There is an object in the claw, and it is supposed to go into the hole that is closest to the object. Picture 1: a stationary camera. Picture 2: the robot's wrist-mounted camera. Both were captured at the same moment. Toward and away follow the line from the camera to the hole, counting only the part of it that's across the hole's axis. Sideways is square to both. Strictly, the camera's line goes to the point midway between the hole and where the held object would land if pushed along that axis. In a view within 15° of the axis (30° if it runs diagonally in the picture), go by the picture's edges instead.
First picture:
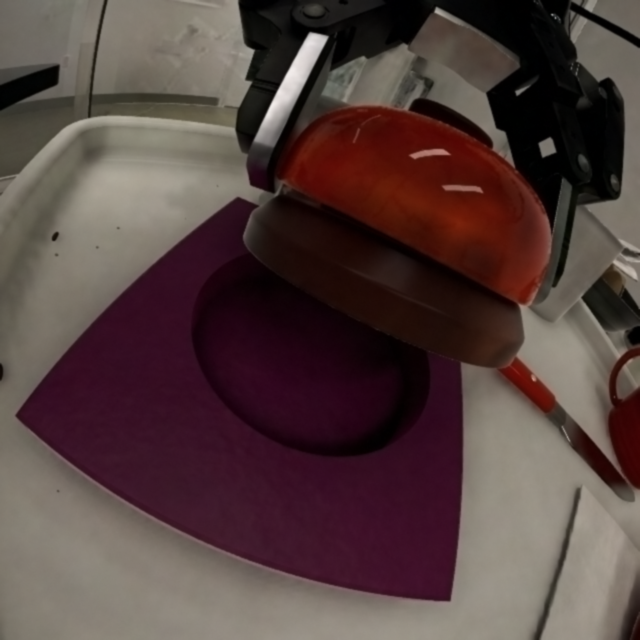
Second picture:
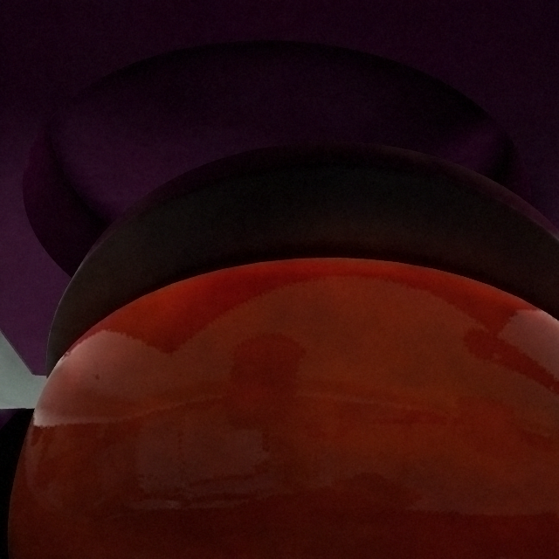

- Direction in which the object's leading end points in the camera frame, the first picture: [-0.37, 0.86, 0.34]
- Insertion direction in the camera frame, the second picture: [0.03, -0.86, 0.51]
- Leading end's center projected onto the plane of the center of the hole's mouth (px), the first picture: (346, 341)
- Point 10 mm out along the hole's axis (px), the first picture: (336, 308)
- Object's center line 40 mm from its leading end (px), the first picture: (447, 140)
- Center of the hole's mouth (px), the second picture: (275, 245)
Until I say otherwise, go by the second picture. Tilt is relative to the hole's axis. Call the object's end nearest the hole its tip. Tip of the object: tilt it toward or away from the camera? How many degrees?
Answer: Toward, 23.7°
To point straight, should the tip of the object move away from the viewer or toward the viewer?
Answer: toward
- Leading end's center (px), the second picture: (324, 388)
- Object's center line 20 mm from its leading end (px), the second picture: (324, 519)
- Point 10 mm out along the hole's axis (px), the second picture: (273, 301)
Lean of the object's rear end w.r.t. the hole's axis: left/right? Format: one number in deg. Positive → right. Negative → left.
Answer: -1.4
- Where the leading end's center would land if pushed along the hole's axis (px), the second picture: (322, 248)
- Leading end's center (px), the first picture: (383, 285)
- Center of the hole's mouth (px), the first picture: (323, 330)
